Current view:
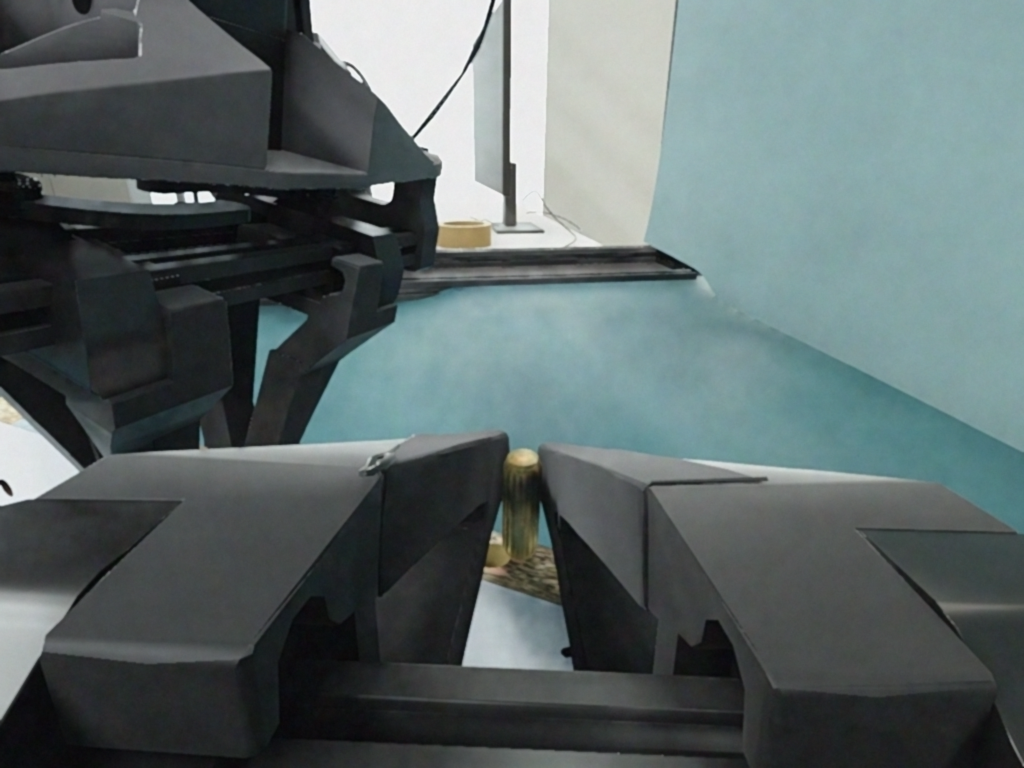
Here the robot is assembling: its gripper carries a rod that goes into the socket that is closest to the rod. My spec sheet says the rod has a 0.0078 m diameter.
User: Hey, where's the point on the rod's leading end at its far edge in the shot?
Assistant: (519, 539)
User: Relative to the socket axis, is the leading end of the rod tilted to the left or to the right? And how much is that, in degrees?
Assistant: 1 degree left
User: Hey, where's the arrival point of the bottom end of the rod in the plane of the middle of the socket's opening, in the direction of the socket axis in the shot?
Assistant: (519, 556)
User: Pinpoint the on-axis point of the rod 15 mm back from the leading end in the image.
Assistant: (521, 496)
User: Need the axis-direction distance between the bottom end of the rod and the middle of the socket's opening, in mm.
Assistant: 1.5
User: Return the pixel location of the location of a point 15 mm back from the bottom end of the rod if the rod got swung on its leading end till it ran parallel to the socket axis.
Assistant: (520, 492)
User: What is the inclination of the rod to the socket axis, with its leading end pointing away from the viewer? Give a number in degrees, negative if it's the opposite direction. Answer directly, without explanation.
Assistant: 5
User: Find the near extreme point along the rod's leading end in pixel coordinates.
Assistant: (519, 563)
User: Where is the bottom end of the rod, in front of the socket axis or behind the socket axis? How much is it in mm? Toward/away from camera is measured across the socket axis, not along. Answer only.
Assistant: 0.3 mm in front
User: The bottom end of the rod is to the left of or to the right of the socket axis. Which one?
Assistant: Right
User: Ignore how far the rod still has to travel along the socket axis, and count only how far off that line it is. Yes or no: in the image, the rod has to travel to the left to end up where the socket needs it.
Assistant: Yes
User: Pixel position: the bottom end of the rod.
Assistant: (519, 551)
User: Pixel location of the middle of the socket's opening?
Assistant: (491, 555)
